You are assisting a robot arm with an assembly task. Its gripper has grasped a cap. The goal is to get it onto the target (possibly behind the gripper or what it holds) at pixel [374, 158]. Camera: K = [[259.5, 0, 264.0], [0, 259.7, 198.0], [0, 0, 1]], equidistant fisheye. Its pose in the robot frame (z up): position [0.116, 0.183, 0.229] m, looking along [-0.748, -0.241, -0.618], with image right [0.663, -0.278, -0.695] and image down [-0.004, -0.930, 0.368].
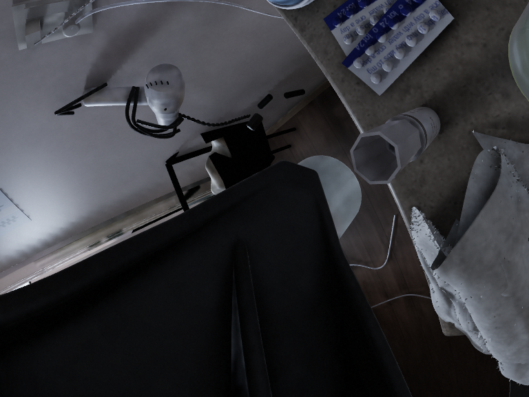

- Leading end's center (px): (327, 189)
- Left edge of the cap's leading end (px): (296, 179)
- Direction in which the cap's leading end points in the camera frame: [0.61, -0.44, 0.66]
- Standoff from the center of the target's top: 23.2 mm
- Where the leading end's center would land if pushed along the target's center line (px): (353, 172)
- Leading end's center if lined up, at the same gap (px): (351, 174)

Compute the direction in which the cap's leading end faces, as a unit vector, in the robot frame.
[-0.09, 0.09, -0.99]

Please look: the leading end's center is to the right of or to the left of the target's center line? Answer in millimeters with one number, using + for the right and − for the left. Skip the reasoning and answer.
-9.0

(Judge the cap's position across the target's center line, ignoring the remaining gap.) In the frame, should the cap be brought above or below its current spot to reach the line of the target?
Above

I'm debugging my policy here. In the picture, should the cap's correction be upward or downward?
Upward

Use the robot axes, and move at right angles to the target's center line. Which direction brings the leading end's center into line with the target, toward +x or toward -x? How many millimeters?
+x, 12.0 mm

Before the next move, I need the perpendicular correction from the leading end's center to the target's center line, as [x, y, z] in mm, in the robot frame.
[12.0, 5.4, 0.0]

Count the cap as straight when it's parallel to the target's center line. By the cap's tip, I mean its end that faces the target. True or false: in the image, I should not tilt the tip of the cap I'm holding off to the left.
True

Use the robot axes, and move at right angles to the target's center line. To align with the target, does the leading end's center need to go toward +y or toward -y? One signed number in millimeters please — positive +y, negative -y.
5.4
